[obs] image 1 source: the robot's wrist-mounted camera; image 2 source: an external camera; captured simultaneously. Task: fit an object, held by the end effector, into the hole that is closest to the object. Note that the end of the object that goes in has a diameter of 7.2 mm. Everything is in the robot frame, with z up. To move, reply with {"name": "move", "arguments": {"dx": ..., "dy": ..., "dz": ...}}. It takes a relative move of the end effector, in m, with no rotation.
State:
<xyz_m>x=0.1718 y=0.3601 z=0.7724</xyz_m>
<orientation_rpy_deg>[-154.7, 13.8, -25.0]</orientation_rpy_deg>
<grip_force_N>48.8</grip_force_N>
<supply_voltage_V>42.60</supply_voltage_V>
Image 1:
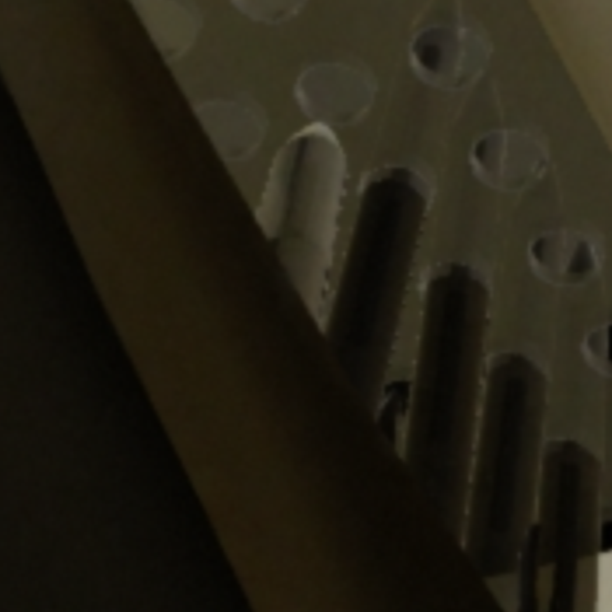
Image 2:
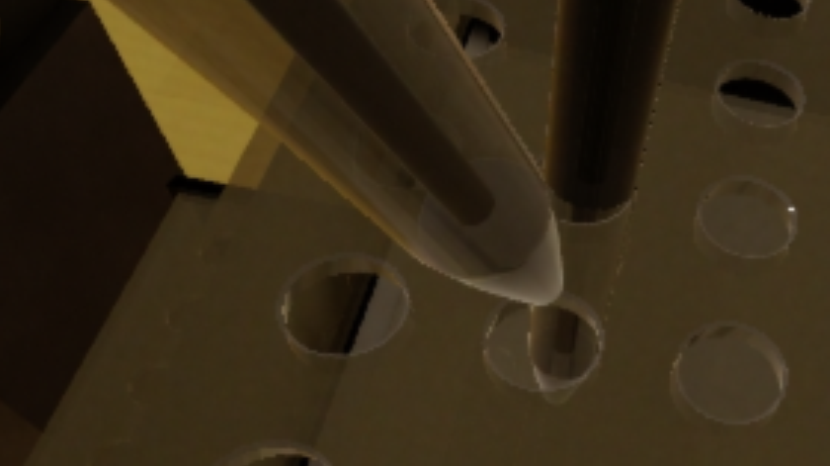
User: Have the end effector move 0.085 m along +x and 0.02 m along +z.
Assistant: {"name": "move", "arguments": {"dx": 0.0850, "dy": 0.0000, "dz": 0.0200}}
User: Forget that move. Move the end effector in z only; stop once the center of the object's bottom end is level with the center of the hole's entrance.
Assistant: {"name": "move", "arguments": {"dx": 0.0000, "dy": 0.0000, "dz": -0.0099}}
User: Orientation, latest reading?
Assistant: [-154.7, 13.8, -25.0]
